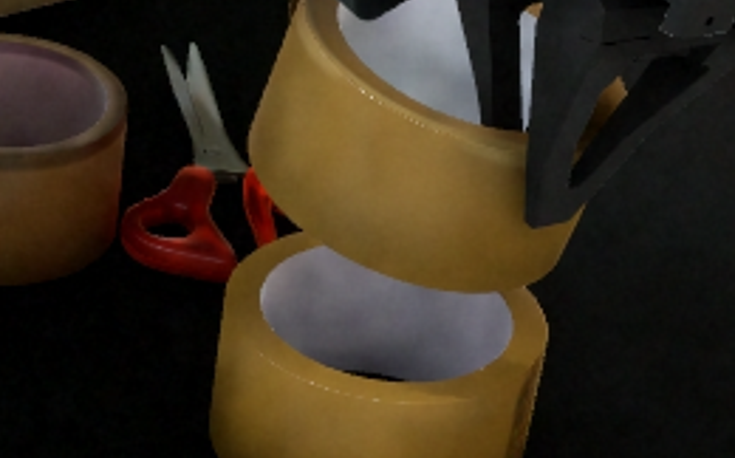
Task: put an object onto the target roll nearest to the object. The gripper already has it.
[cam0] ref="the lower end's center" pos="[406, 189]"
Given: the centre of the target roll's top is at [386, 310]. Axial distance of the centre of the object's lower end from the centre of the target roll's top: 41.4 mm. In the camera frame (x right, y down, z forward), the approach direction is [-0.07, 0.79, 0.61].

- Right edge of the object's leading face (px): [563, 243]
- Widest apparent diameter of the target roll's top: 325 px
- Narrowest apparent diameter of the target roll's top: 174 px
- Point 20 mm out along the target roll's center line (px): [396, 252]
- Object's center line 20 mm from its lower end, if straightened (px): [416, 127]
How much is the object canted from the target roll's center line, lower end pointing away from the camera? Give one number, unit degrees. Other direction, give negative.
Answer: 1
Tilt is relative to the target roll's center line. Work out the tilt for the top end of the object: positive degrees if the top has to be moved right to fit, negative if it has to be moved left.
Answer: -12°
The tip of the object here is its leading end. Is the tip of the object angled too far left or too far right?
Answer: Too far left
